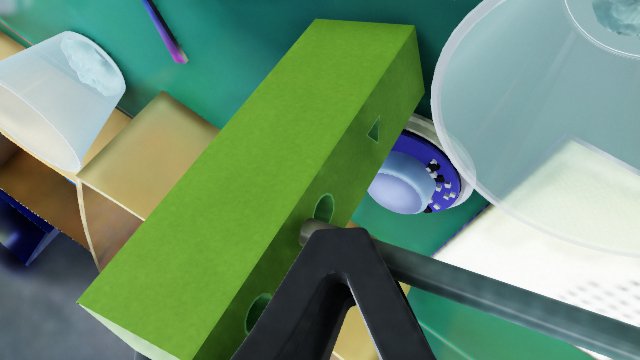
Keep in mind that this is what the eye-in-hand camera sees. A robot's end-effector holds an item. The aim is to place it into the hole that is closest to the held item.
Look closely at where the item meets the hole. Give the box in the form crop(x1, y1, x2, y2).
crop(230, 170, 360, 300)
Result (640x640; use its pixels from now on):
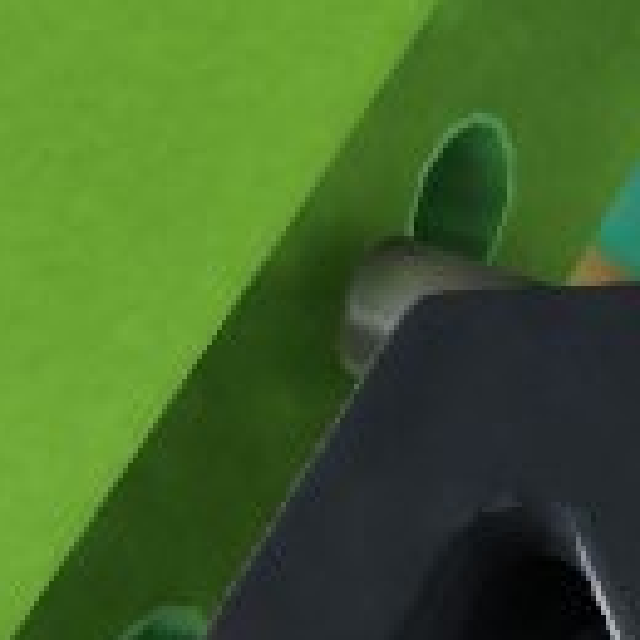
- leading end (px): x=367, y=300
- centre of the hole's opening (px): x=461, y=209
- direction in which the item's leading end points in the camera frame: [-0.87, -0.26, 0.42]
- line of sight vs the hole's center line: 61°
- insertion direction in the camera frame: [-0.84, -0.21, 0.50]
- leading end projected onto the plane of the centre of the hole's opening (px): x=351, y=295

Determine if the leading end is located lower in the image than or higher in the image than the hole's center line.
lower

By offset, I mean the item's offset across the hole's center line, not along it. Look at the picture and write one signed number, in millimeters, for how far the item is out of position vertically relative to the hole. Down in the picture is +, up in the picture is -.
+6.6 mm

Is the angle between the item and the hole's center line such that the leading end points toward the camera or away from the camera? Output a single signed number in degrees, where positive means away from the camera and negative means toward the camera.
-6

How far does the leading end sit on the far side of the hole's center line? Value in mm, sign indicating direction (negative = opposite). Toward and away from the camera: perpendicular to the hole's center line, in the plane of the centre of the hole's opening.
-9.6
